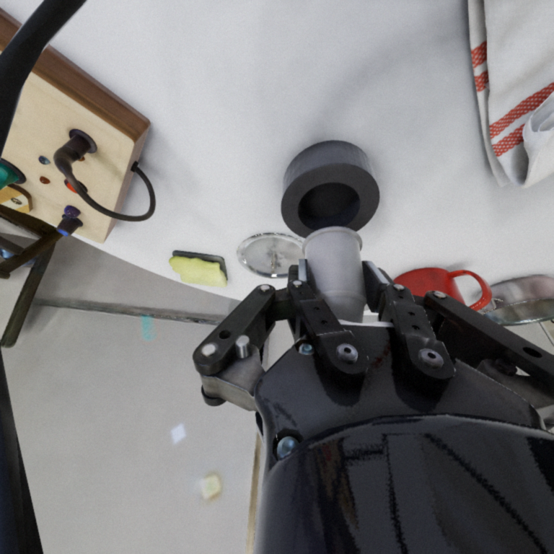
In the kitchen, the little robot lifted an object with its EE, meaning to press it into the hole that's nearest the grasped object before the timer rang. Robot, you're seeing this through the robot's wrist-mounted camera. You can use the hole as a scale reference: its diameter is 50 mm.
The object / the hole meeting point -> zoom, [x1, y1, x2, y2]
[200, 140, 440, 380]
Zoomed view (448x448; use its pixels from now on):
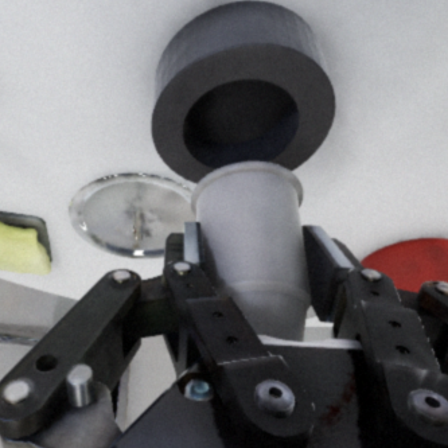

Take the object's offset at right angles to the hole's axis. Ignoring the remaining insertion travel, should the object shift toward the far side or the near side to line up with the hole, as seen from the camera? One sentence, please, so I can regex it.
It should shift toward the near side.

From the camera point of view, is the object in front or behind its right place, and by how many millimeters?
Behind, 13.0 mm
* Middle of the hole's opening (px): (239, 130)
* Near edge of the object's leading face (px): (241, 159)
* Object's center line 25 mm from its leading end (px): (248, 246)
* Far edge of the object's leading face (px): (247, 228)
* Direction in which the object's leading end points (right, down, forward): [0.07, -0.85, 0.52]
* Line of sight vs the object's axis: 51°
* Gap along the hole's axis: 27.8 mm
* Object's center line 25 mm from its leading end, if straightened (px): (249, 245)
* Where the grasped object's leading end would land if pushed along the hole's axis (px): (240, 152)
